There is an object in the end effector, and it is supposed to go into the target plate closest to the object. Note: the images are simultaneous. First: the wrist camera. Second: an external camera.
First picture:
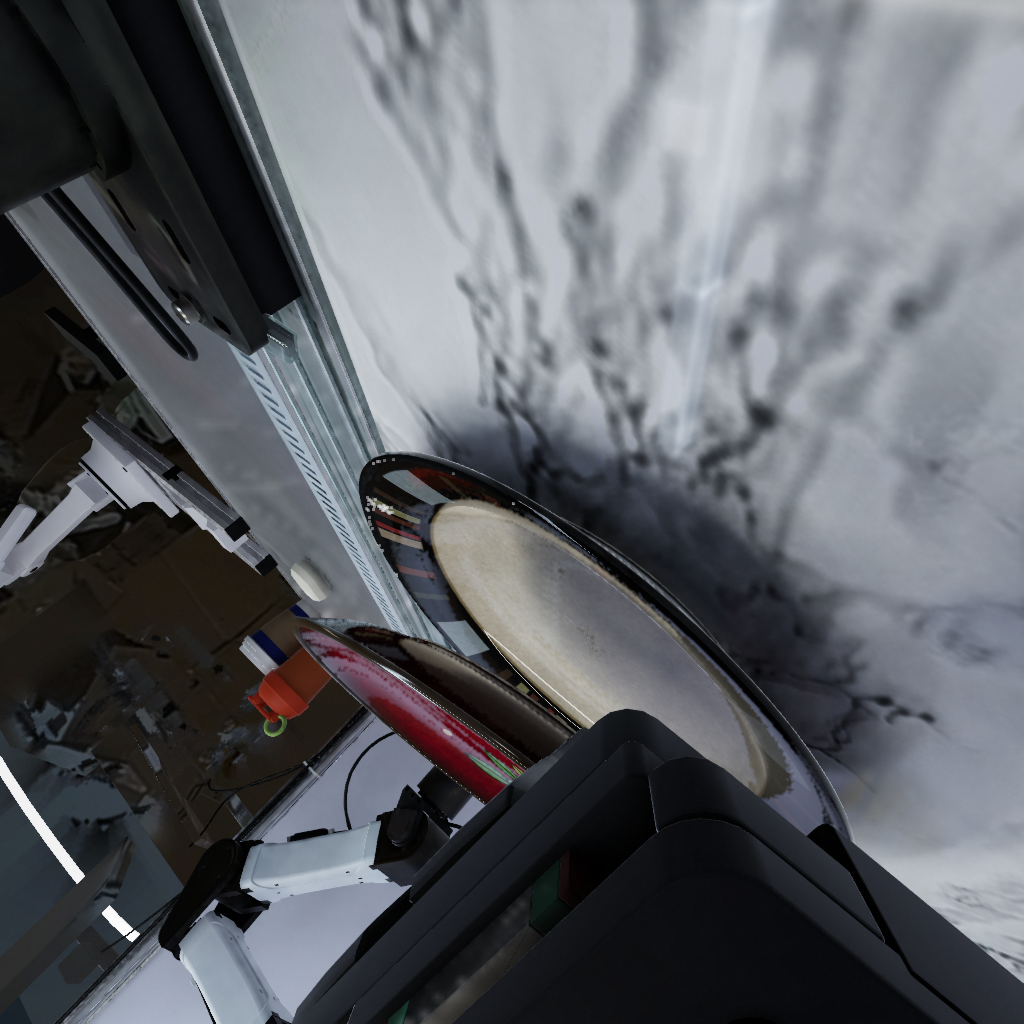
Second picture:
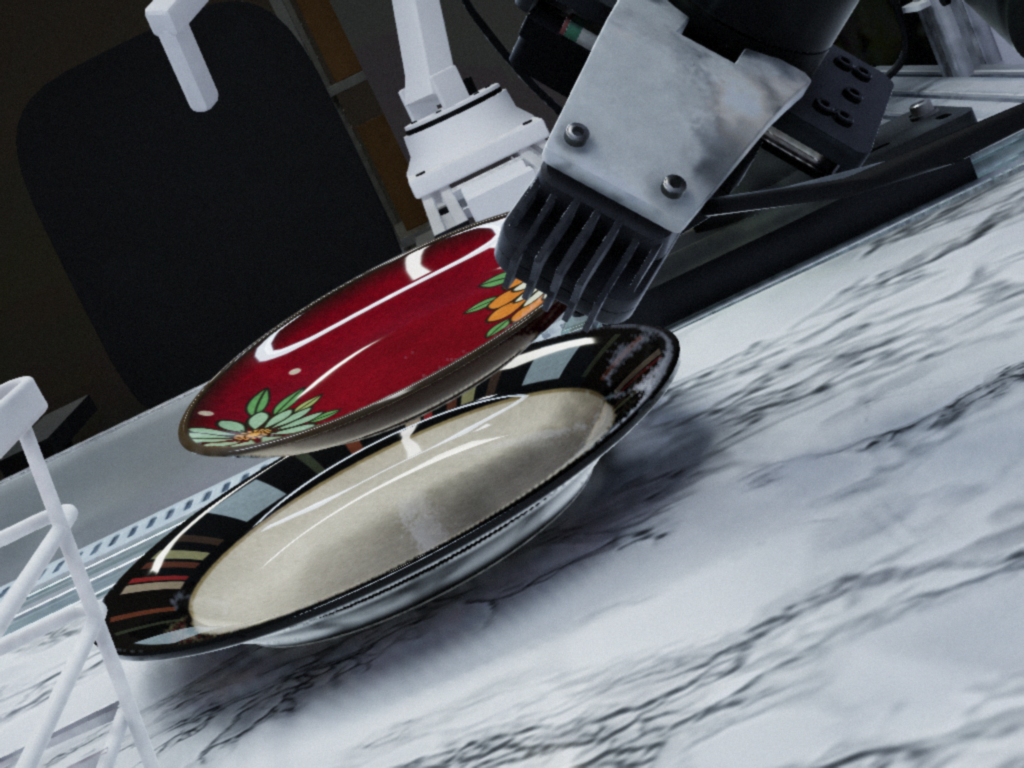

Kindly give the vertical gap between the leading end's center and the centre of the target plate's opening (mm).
29.6 mm

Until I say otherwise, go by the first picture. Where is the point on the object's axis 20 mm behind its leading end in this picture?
(486, 783)

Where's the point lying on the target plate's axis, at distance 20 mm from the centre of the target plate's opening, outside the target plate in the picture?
(525, 718)

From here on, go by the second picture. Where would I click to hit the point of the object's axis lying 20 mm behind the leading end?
(394, 316)

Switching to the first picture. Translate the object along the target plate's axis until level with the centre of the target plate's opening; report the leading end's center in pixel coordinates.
(575, 665)

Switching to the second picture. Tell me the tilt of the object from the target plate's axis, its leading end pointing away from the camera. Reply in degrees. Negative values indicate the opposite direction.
6

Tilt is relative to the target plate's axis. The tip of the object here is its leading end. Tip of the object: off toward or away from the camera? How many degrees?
Away, 6°

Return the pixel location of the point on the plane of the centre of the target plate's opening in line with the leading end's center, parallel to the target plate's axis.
(458, 442)

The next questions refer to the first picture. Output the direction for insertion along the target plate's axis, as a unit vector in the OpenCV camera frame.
[0.65, -0.65, 0.39]

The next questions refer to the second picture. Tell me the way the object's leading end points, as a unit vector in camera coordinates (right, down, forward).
[0.43, 0.84, 0.32]

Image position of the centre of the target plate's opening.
(383, 470)

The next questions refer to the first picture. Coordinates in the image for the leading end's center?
(521, 730)

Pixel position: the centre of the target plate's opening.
(557, 679)

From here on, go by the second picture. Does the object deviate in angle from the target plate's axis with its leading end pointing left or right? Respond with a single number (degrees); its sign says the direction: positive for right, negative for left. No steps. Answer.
2

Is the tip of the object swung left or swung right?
It's swung right.

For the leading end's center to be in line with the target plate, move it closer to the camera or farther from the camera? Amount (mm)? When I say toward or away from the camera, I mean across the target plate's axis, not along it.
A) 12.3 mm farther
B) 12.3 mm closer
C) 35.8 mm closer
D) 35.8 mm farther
A

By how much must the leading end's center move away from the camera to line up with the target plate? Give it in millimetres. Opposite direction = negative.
12.3

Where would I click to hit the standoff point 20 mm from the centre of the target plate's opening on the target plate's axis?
(358, 420)

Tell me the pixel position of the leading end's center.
(421, 366)

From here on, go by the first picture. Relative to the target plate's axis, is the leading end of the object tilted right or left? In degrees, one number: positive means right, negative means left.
-6

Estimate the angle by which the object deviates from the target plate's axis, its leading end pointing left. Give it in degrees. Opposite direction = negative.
6
